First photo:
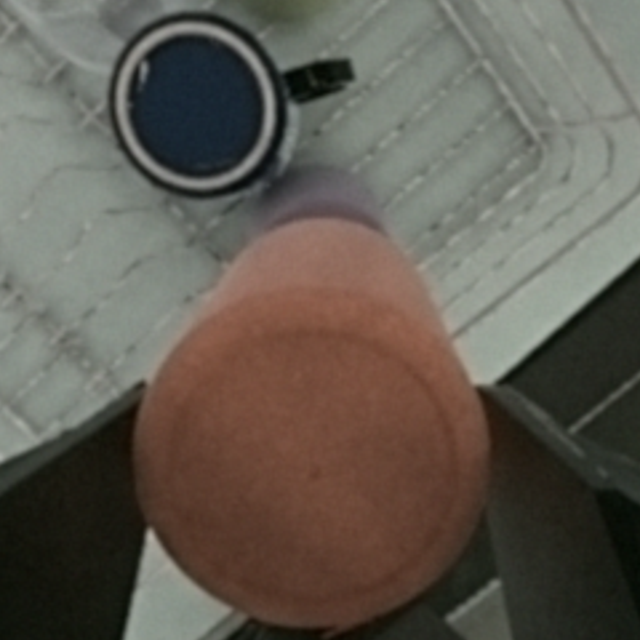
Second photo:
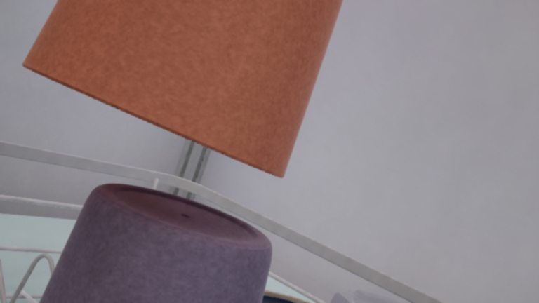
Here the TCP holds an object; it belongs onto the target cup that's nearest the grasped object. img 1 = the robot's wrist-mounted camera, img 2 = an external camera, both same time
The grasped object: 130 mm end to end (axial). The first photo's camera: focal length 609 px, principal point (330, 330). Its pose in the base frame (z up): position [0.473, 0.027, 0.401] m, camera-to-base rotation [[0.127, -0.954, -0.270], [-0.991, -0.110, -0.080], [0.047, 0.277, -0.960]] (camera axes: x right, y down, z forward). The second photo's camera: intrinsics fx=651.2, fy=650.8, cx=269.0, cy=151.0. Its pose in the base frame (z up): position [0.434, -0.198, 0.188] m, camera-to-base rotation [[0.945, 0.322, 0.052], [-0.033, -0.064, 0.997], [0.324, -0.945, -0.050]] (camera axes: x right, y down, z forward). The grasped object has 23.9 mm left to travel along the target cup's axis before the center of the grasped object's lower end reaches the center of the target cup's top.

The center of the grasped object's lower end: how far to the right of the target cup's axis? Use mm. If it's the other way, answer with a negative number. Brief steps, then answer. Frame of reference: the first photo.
Leading end at (323, 332), target cup at (326, 276)
Gap along the axis ≈ 23.9 mm
Pushed straight on, it lands at (321, 316)
Its miss has a component of 4.9 px to the left
Scale that way ≈ 2.37 px/mm
Offset = 4.9 / 2.37 = 2.1 mm
Answer: -2.1

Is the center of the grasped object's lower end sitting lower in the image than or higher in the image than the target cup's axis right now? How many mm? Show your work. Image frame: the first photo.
Leading end at (323, 332), target cup at (326, 276)
Gap along the axis ≈ 23.9 mm
Pushed straight on, it lands at (321, 316)
Its miss has a component of 40.6 px toward the bottom of the picture
Scale that way ≈ 2.31 px/mm
Offset = 40.6 / 2.31 = 17.6 mm
Answer: 17.6 mm lower

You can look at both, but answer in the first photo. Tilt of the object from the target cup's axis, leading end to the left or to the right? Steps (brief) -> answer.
Leading end at (323, 332)
50 mm back along its center line: (320, 364)
If it were straight, that would be at (329, 377)
The difference has a component of 8.6 px to the left
At about 3.24 px/mm, that's 8.6 / 3.24 = 2.7 mm
Its rear end leans asin(2.7 / 50) = 3° that way, so its leading end points to the right
Answer: right

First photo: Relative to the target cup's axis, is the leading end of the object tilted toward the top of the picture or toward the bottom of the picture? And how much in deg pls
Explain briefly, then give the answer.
Leading end at (323, 332)
50 mm back along its center line: (320, 364)
If it were straight, that would be at (329, 377)
The difference has a component of 13.8 px toward the top of the picture
At about 3.06 px/mm, that's 13.8 / 3.06 = 4.5 mm
Its rear end leans asin(4.5 / 50) = 5° that way, so its leading end points toward the bottom of the picture
Answer: 5 degrees down
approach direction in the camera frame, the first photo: [-0.05, -0.28, 0.96]
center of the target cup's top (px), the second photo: (186, 212)
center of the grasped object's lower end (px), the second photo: (157, 124)
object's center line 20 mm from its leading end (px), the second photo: (182, 66)
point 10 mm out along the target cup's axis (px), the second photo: (196, 183)
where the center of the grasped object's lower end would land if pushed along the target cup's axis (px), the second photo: (133, 195)
